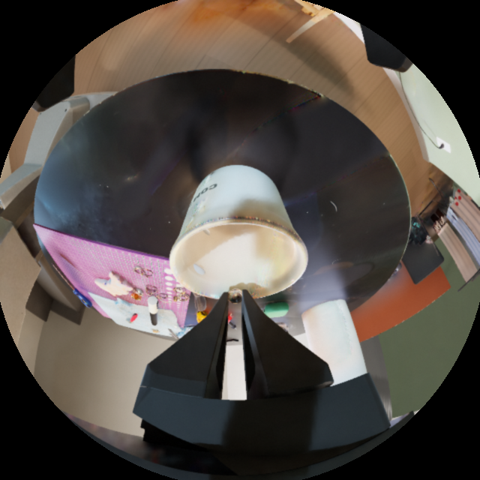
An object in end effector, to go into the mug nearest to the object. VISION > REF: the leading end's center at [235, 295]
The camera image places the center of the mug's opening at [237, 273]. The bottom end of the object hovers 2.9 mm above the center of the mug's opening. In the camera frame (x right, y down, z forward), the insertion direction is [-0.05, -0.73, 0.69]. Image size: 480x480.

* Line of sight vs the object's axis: 42.3°
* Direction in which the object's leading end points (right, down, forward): [-0.05, -0.40, 0.91]
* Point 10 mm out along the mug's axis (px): [238, 289]
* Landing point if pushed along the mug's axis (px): [235, 291]
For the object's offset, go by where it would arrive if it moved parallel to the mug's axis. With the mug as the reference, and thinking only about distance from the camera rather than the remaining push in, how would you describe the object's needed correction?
Closer to the camera
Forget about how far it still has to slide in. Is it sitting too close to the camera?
No
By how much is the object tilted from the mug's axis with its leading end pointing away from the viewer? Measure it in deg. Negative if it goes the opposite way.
22.9
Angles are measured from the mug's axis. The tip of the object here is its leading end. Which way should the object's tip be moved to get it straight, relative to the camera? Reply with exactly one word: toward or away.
toward
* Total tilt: 22.9°
